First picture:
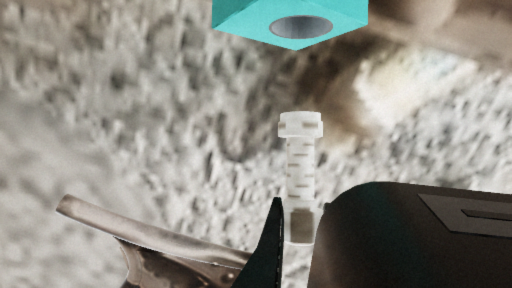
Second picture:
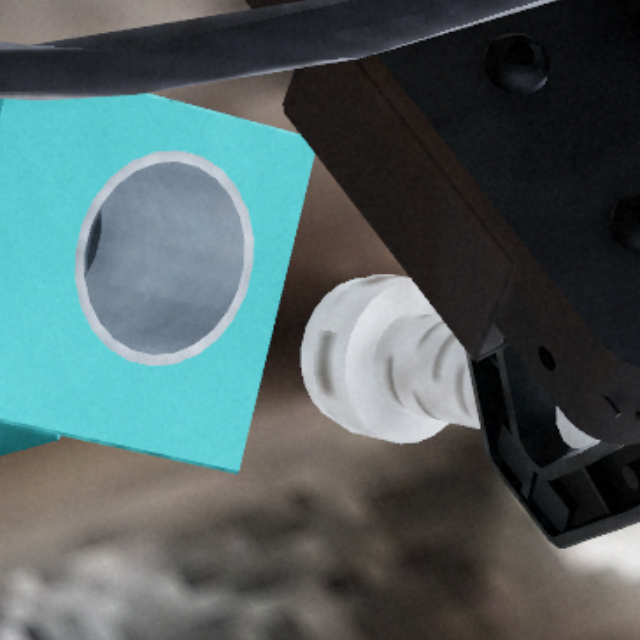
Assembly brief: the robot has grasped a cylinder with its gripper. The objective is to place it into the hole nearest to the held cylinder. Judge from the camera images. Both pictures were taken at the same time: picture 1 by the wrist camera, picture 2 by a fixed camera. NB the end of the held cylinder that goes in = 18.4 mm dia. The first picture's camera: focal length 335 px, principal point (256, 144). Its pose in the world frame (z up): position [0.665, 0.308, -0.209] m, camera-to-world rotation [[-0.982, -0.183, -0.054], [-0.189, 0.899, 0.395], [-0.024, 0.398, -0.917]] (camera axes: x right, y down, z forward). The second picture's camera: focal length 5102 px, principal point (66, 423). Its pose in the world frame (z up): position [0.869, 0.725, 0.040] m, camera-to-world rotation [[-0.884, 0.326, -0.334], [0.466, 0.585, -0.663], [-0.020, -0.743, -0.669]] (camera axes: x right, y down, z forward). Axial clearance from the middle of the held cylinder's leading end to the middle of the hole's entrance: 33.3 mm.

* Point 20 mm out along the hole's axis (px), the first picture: (299, 77)
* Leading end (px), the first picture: (300, 113)
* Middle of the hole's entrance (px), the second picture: (165, 258)
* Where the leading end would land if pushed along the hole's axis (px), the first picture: (301, 35)
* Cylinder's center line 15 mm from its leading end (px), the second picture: (438, 367)
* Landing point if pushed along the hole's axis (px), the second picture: (192, 312)
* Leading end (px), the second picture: (358, 351)
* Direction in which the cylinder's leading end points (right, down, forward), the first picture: [0.01, -1.00, 0.05]
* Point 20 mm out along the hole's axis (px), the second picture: (262, 280)
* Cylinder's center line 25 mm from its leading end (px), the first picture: (300, 172)
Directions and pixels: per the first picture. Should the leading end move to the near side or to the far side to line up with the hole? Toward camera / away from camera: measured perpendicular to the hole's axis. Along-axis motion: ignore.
Near side
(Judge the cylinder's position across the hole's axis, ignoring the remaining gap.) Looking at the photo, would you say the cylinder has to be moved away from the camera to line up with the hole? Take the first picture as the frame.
No
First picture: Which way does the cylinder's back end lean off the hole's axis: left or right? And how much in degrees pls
Right, 1 deg
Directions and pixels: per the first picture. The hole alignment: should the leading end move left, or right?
Left
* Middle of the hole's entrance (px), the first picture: (300, 28)
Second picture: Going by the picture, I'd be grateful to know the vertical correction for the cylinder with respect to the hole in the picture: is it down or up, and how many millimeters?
Up, 5 mm
